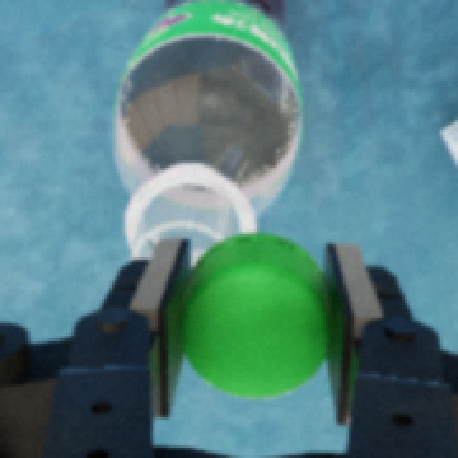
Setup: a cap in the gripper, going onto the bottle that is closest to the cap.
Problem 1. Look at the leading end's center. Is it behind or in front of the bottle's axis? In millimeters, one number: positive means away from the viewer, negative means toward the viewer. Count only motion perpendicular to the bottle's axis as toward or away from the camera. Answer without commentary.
-1.7
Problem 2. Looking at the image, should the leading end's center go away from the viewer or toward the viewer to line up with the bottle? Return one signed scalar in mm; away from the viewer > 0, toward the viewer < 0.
1.7
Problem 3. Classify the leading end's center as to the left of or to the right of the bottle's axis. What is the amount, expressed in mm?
16.6 mm right
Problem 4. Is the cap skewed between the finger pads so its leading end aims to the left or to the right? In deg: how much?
0°
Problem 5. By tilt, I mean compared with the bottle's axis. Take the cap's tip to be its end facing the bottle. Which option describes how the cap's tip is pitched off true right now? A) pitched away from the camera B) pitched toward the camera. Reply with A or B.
A
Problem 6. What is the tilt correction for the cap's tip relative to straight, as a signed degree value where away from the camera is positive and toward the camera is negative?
-11°
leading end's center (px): [256, 298]
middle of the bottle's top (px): [184, 267]
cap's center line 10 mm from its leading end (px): [255, 320]
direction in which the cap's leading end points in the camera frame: [0.06, -0.33, 0.94]
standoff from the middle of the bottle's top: 11.3 mm
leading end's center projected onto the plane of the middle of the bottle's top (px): [256, 268]
